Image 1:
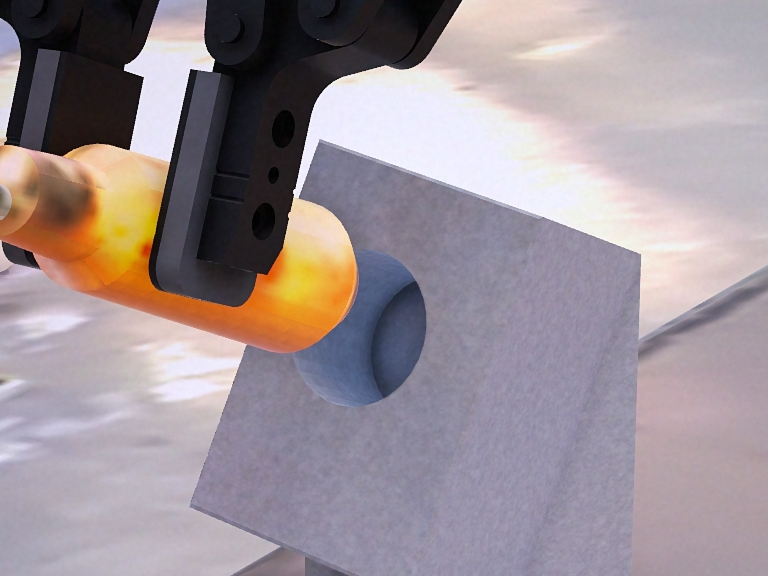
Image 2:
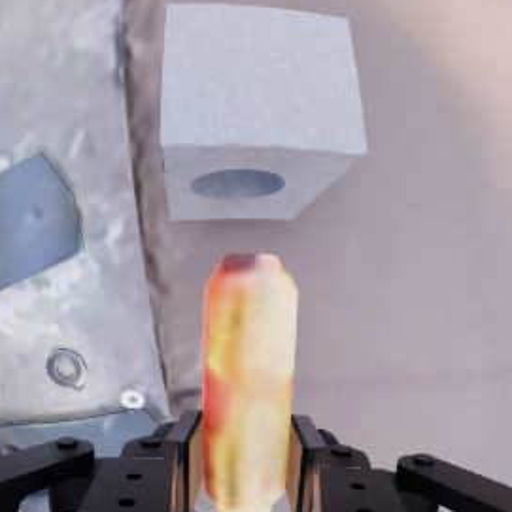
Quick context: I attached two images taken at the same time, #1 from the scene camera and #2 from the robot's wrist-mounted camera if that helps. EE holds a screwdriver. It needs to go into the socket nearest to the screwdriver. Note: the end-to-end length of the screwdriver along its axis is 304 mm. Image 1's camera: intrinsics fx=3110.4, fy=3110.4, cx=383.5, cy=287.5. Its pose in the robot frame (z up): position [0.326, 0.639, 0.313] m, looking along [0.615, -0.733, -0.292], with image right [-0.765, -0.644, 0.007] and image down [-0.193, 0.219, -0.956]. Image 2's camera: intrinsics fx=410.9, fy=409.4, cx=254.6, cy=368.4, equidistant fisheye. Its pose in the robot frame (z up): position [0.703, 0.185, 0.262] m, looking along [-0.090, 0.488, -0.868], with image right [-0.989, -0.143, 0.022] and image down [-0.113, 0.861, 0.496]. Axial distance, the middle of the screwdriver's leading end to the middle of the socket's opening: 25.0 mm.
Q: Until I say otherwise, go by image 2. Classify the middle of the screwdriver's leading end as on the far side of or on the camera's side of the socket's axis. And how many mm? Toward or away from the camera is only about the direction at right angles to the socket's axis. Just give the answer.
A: Camera's side, 6 mm
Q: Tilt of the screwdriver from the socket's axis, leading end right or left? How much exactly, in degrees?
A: Right, 4 degrees
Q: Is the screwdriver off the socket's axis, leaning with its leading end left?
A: No
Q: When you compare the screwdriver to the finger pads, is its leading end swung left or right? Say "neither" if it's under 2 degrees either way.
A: neither
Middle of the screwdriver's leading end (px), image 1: (318, 284)
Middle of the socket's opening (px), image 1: (357, 327)
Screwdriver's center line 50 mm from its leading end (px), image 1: (163, 241)
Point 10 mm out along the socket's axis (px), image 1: (333, 321)
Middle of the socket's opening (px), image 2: (237, 185)
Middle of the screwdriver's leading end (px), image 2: (252, 257)
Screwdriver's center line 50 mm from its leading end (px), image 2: (245, 421)
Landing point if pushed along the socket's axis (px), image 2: (249, 179)
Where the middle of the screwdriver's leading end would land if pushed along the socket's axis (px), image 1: (379, 302)
